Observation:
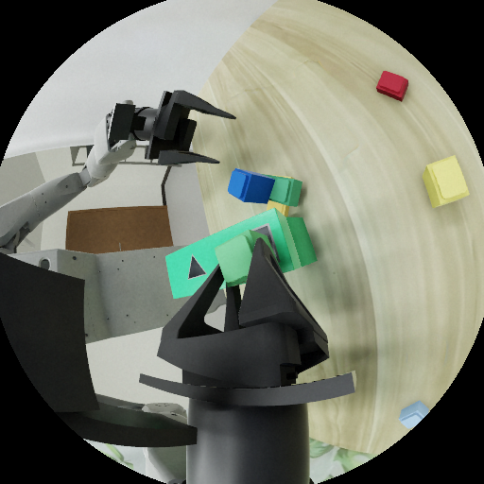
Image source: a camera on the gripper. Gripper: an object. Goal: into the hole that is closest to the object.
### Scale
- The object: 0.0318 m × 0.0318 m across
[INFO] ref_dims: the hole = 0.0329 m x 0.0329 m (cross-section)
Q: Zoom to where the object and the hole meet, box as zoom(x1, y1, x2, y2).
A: zoom(210, 210, 340, 340)
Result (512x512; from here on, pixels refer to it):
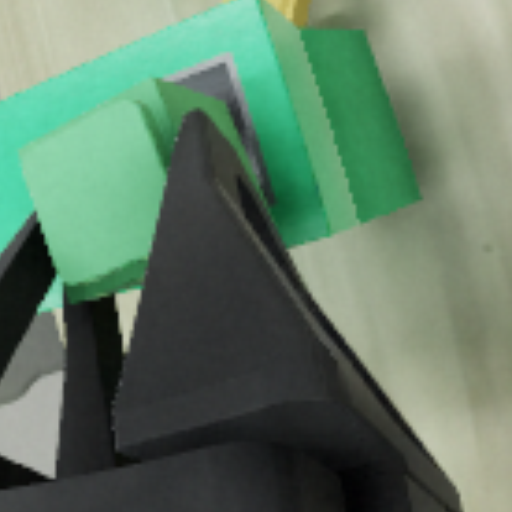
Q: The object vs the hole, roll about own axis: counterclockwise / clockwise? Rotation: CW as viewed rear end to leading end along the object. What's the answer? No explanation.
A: Counterclockwise
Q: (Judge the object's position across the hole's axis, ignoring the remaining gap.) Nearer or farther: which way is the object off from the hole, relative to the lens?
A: Nearer
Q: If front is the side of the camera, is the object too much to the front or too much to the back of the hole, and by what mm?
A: Too much to the front, 3.2 mm.
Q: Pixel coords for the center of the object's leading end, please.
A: [190, 193]
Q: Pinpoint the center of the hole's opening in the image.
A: [182, 151]
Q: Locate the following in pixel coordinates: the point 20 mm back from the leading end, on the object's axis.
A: [153, 193]
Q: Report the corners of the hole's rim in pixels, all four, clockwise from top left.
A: [105, 108], [225, 61], [267, 199], [139, 238]
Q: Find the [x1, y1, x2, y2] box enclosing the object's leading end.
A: [110, 100, 279, 281]
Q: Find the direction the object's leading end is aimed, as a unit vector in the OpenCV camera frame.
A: [0.46, 0.08, 0.88]
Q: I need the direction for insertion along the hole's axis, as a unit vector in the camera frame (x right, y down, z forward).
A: [0.47, 0.08, 0.88]
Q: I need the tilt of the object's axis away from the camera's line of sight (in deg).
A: 21.9
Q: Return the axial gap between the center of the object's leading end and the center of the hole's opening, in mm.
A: 1.5
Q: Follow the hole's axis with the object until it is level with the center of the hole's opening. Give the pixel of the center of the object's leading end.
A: [193, 193]
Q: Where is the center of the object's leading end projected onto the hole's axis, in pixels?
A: [179, 151]
